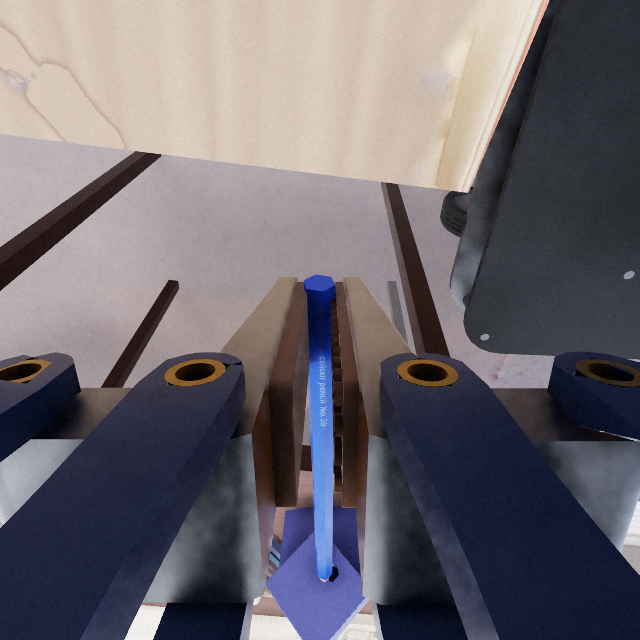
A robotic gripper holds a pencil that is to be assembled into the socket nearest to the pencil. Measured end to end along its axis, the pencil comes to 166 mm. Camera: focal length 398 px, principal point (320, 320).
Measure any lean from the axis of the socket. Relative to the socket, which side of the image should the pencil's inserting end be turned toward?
Right
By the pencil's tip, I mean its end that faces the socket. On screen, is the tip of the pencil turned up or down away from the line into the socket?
down
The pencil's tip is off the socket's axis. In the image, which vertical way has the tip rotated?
Down
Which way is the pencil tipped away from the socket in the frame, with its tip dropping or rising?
dropping
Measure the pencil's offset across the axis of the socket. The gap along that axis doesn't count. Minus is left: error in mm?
-2.7 mm
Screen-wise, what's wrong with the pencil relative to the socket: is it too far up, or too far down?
It's too far down on the screen.
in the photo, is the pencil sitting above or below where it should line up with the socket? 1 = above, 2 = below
2
